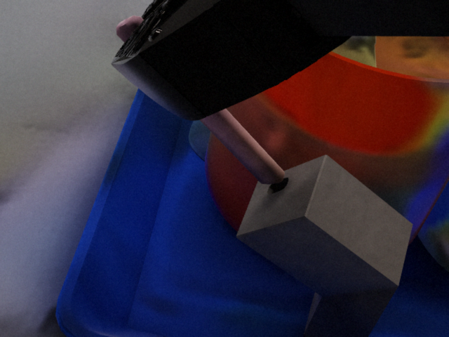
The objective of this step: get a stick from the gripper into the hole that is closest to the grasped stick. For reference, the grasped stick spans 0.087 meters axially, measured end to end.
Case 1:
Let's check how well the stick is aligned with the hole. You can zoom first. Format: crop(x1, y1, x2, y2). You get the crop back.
crop(180, 80, 340, 240)
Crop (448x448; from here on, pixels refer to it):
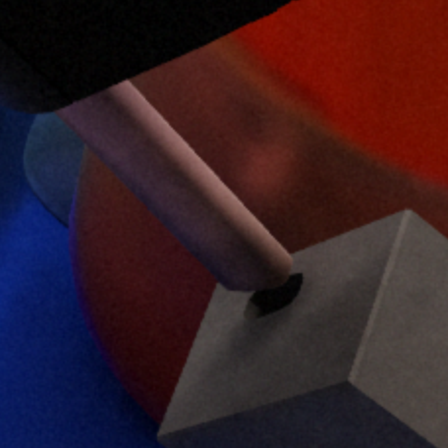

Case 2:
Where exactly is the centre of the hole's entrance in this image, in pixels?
(272, 296)

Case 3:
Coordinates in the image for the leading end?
(265, 280)

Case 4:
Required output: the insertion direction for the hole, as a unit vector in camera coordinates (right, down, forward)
[0.75, 0.55, 0.36]

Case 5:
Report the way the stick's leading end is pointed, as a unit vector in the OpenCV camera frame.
[0.61, 0.61, 0.50]

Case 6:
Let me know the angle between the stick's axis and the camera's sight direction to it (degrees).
56

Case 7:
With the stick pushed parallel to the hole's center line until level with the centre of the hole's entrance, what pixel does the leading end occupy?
(280, 292)

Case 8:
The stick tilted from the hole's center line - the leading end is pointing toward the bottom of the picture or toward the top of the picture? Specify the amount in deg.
8° down

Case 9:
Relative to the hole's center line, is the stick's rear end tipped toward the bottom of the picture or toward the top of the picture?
Up

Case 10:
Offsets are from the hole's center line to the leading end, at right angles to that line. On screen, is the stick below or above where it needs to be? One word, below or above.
above

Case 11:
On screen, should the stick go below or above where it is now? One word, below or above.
below

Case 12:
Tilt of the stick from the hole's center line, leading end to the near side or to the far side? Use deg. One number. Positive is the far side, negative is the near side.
+9

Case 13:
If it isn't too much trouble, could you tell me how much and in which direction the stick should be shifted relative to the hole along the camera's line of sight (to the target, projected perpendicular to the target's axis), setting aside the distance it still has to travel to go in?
1 mm away from the camera

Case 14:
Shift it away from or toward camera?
Away
